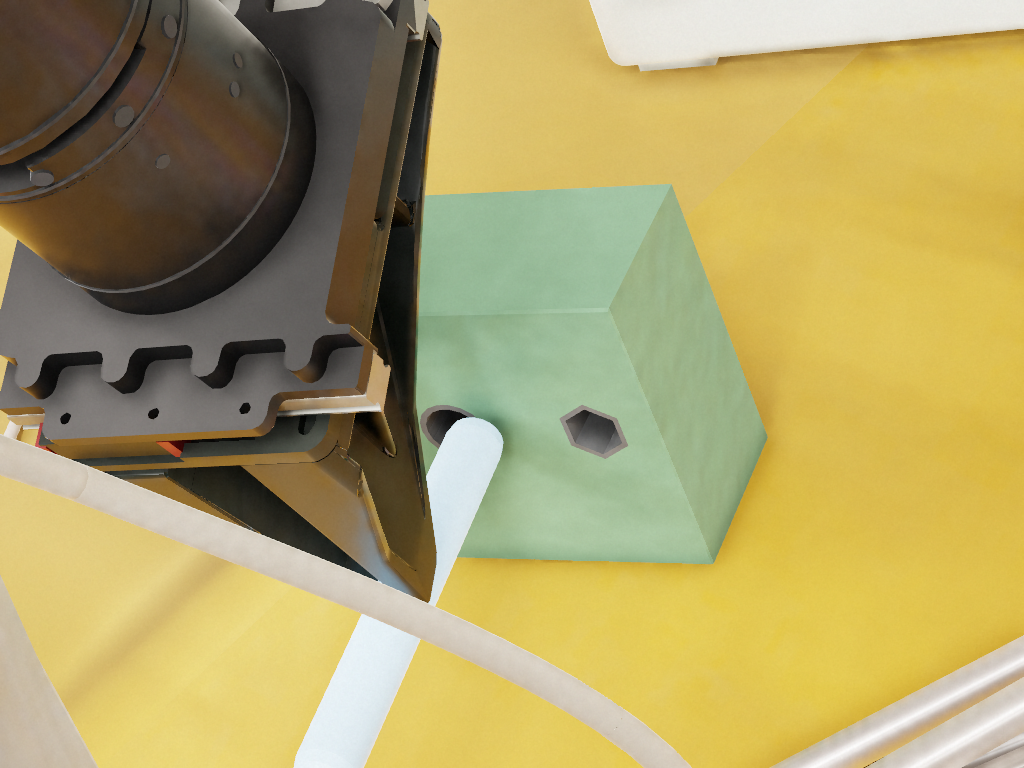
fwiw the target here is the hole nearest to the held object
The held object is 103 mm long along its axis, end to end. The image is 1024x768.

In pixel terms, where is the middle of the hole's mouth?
(455,431)

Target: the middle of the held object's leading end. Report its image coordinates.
(478,434)

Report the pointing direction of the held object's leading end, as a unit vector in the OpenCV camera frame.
[0.30, -0.68, 0.67]

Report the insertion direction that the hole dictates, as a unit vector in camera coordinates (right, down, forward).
[0.35, -0.67, 0.65]

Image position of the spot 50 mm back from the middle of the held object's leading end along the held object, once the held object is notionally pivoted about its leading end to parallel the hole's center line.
(394,594)

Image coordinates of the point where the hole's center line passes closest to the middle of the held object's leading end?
(449,442)

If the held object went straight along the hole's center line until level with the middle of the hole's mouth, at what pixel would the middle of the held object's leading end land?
(484,422)

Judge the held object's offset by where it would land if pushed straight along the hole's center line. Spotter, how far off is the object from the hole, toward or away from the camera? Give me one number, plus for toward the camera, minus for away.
+7.7 mm

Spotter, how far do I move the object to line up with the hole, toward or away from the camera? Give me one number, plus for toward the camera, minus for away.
-7.7 mm

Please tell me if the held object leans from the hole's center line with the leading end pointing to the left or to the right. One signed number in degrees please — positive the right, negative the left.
-3

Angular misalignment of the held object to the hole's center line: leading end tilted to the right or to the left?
Left

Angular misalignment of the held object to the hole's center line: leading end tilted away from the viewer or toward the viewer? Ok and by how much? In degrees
Away, 2 deg

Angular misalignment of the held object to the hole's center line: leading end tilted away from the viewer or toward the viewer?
Away
